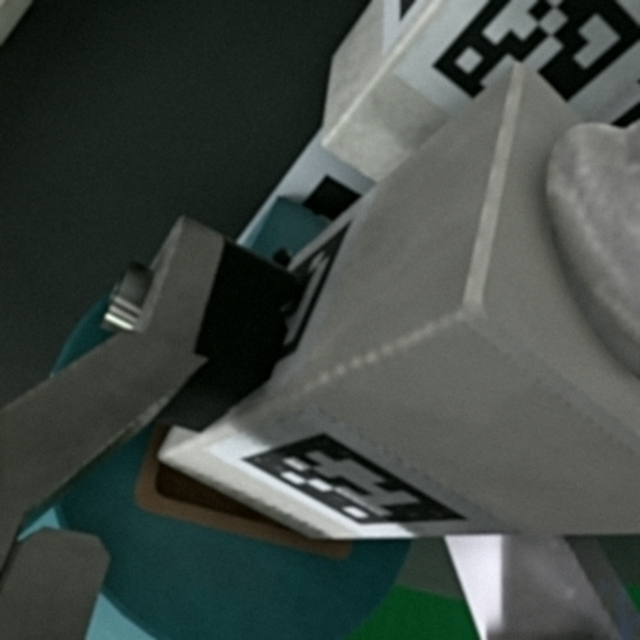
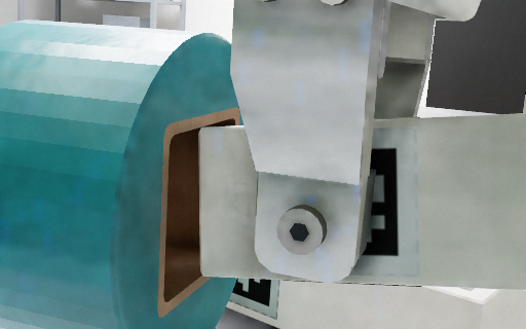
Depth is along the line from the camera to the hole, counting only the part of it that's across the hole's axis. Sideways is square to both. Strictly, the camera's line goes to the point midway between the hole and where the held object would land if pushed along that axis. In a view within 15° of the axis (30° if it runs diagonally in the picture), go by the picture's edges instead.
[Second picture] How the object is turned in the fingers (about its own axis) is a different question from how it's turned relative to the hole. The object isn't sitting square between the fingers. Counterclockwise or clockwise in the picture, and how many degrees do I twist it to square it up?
Counterclockwise, 10.7°
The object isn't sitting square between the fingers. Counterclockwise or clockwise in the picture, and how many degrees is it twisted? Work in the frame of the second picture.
Clockwise, 10.7°
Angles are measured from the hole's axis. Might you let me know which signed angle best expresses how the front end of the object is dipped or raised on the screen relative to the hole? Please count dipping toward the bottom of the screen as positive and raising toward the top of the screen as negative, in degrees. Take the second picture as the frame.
+8.1°
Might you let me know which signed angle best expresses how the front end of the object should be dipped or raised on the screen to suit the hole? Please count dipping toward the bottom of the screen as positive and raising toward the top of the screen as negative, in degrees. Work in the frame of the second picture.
-8.1°
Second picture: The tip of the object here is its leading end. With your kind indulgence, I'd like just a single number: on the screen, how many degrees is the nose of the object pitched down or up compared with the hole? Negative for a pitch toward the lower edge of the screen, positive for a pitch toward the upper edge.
-8.1°
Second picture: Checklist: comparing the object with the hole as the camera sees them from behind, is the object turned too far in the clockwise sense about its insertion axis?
Yes
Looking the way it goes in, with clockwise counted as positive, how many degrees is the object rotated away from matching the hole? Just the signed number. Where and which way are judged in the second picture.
+10.3
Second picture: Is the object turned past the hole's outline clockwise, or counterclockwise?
clockwise
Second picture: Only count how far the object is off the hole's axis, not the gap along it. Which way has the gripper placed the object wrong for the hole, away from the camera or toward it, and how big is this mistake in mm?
Away from the camera, 1.2 mm.
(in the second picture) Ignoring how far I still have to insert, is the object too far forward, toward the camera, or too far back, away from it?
It's too far back.
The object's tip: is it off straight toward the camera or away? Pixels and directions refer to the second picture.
Away, by 3.5°.
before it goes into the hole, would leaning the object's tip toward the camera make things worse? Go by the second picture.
no
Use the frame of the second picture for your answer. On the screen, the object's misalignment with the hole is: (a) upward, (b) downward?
(a) upward
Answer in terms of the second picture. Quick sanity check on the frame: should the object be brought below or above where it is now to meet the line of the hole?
Below
